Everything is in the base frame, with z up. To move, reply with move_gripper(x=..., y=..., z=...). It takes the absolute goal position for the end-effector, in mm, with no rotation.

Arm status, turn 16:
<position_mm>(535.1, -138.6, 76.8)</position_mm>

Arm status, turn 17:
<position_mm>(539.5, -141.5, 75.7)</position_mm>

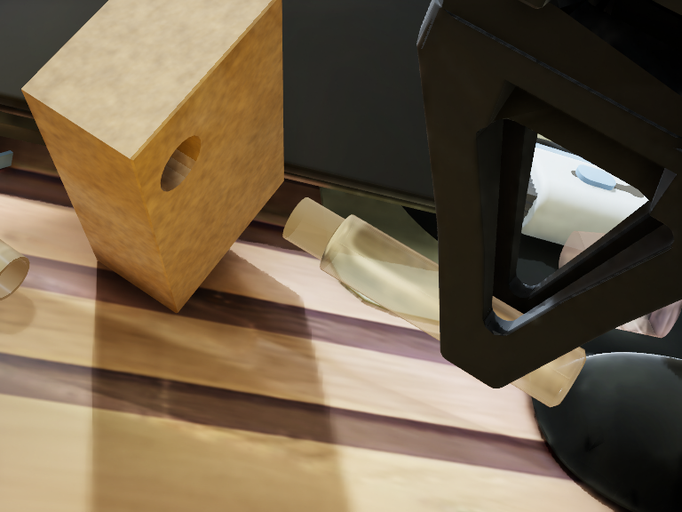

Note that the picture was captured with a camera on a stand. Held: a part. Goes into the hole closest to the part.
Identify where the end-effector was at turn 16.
(535.1, -138.6, 76.8)
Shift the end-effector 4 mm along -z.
move_gripper(x=539.5, y=-141.5, z=71.7)
